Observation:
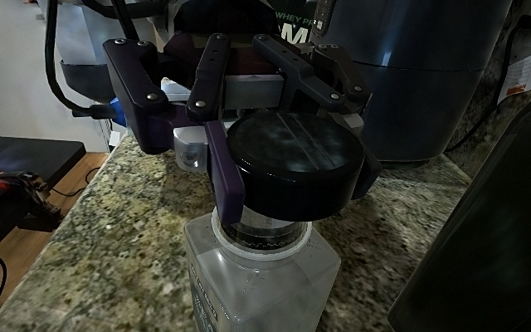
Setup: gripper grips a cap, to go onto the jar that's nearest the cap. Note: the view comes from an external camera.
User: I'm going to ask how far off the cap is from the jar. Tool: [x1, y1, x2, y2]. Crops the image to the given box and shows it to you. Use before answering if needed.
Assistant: [150, 72, 410, 332]
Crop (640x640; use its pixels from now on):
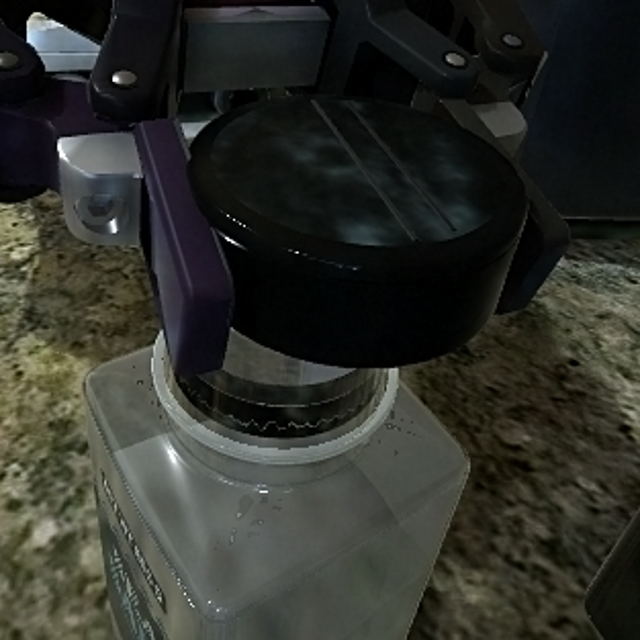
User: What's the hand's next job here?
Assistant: Shift the cap 10 mm left and 14 mm farther from the camera. Then guide it straight on.
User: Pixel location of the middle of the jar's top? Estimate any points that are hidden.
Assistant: (282, 304)
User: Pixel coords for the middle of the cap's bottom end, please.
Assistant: (341, 257)
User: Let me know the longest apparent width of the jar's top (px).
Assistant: 230 px
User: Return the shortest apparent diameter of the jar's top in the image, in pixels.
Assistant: 152 px
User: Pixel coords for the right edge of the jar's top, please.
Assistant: (396, 319)
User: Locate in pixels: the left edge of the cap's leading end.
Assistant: (188, 236)
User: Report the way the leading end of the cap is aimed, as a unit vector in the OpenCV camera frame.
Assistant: [-0.08, 0.82, 0.57]
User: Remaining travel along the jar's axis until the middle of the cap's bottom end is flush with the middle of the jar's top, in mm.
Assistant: 25 mm
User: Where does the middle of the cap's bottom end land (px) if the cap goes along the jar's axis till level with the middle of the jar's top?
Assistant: (325, 356)
